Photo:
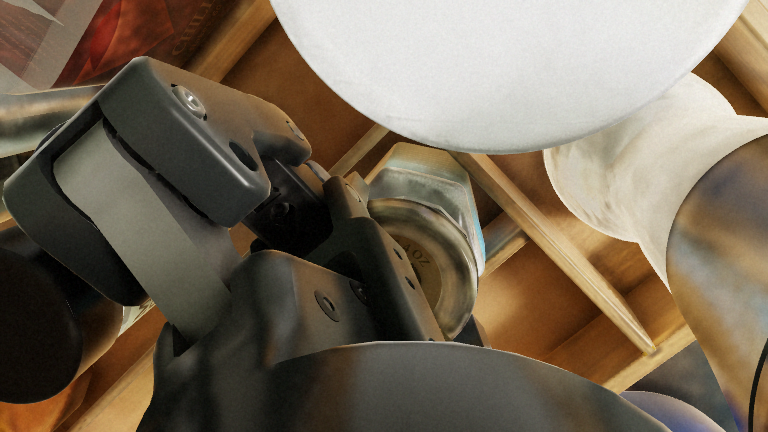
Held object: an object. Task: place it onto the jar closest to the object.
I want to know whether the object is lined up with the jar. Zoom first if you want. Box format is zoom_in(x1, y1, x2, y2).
zoom_in(230, 112, 550, 432)
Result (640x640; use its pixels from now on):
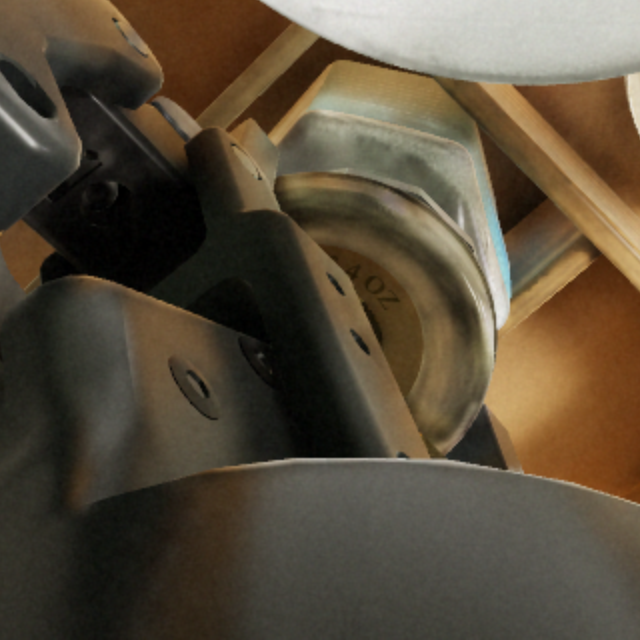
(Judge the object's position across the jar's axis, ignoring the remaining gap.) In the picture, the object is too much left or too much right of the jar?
Too much left
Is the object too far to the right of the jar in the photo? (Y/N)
N
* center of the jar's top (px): x=345, y=312
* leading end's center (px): x=326, y=331
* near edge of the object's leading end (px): x=366, y=175
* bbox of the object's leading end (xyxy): [161, 170, 497, 478]
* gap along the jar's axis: 9 mm
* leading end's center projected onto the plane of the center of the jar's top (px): x=332, y=309
